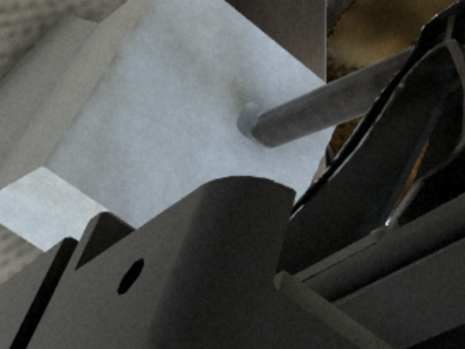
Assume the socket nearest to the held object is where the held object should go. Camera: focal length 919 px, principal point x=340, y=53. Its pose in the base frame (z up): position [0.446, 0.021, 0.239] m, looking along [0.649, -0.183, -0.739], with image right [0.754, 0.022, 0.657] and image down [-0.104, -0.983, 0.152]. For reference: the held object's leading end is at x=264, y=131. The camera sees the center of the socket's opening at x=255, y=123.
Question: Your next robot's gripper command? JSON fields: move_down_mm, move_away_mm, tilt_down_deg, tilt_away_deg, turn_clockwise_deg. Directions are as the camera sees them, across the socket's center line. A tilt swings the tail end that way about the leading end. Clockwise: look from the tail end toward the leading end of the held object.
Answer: {"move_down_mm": -2.6, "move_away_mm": 0.4, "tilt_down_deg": -1, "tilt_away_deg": 0, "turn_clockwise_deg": 0}
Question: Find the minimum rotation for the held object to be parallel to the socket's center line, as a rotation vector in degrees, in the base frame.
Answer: [-1, 0, 0]
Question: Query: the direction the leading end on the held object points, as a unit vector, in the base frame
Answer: [0.00, -0.43, -0.90]
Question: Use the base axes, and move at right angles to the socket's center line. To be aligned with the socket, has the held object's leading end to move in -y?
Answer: no
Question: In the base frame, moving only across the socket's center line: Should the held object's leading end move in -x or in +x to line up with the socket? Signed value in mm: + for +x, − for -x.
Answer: -0.1
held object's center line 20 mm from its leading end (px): x=317, y=110
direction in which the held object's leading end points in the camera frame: [-0.60, 0.28, 0.75]
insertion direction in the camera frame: [-0.59, 0.29, 0.75]
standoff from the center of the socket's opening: 2.7 mm
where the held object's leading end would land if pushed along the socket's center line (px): x=258, y=134
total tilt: 1°
